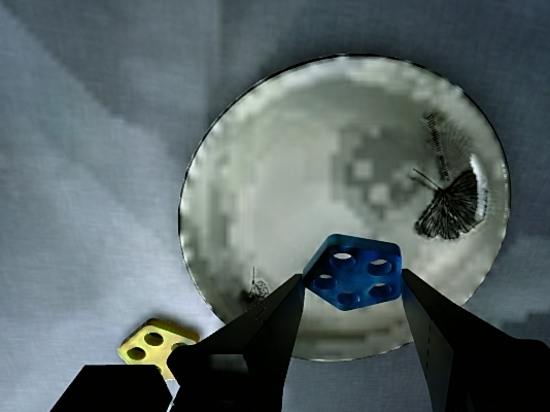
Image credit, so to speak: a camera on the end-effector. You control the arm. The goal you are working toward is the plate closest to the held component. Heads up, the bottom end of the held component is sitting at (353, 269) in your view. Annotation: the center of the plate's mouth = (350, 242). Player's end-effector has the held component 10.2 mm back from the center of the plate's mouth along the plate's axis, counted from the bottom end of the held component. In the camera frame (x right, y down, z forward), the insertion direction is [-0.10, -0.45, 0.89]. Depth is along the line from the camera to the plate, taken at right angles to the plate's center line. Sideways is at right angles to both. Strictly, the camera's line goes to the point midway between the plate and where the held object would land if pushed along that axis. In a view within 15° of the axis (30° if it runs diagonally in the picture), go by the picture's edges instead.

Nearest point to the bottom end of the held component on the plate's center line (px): (354, 250)
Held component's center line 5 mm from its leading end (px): (354, 276)

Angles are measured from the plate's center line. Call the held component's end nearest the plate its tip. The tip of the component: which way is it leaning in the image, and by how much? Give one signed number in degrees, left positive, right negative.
-14°

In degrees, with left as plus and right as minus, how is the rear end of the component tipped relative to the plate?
+14°

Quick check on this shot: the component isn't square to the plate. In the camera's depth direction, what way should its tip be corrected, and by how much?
Away from the camera, 13°

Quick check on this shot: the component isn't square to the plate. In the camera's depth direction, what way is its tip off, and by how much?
Toward the camera, 13°
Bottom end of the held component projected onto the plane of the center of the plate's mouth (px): (350, 259)
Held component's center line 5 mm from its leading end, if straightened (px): (355, 274)

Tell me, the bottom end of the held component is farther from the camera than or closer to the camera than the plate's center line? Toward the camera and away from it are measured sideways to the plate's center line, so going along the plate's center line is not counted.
Farther
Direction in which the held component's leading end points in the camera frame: [0.06, -0.69, 0.72]
